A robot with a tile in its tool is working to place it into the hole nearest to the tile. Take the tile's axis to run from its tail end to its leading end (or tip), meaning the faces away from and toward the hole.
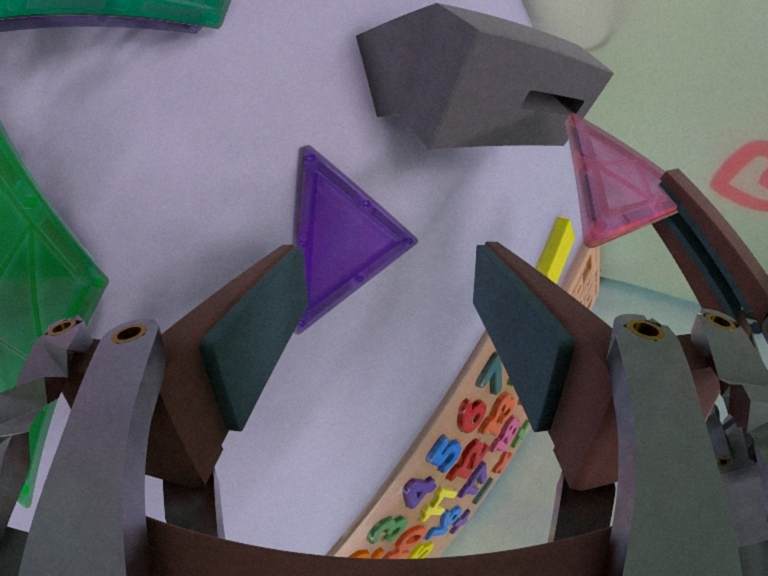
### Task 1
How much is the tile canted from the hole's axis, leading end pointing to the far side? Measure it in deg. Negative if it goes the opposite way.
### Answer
1
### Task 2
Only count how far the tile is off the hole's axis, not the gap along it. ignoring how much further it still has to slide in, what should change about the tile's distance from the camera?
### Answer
make it farther
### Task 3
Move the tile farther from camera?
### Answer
Yes
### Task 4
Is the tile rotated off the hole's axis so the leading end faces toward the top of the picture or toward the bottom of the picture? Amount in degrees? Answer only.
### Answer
Down, 3 degrees
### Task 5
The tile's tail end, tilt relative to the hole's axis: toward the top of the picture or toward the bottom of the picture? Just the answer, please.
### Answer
Up
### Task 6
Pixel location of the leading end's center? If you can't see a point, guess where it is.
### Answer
(568, 117)
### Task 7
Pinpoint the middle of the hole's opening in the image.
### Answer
(555, 104)
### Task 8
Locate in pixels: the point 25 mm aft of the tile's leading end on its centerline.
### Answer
(612, 159)
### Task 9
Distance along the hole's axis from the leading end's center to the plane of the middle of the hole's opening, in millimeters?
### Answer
9.9 mm
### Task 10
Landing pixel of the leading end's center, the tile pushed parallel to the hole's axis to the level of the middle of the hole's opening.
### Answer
(552, 102)
